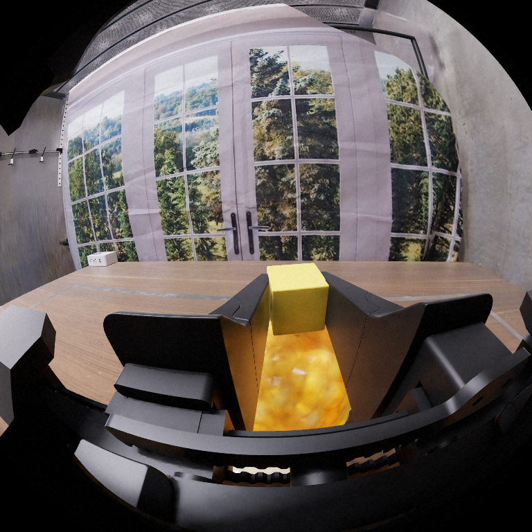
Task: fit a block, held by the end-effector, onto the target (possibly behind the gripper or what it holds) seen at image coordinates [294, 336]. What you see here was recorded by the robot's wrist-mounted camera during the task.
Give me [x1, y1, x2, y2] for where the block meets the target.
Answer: [230, 260, 340, 370]
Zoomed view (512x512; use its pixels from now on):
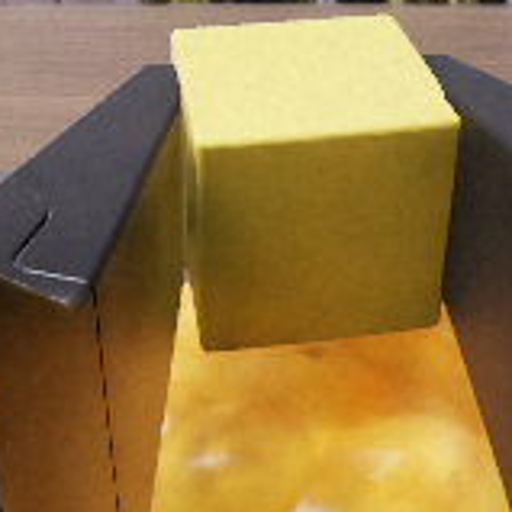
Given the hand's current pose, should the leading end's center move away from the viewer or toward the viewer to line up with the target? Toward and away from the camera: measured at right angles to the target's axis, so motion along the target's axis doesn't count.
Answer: Toward
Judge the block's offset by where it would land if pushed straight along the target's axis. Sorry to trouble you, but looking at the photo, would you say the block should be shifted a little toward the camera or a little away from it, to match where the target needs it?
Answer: toward
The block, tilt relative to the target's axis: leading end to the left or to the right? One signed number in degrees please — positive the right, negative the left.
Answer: -1
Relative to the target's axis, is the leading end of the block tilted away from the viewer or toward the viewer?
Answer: Away
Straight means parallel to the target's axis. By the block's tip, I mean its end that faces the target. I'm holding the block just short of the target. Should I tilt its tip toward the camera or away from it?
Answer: Toward the camera.
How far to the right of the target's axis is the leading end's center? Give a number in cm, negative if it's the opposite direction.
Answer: 0.01
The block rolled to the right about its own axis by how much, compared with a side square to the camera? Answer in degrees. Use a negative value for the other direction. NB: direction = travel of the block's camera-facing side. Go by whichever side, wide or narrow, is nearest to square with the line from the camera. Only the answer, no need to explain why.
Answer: 12
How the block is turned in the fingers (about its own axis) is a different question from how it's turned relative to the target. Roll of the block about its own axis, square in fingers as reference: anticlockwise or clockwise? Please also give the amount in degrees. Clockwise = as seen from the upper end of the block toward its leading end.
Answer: Anticlockwise, 5°
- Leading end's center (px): [300, 271]
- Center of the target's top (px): [299, 356]
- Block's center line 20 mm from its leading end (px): [305, 111]
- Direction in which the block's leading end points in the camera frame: [0.04, 0.91, 0.40]
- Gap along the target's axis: 0.94 cm
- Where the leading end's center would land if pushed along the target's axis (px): [300, 341]
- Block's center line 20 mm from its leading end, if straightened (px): [300, 100]
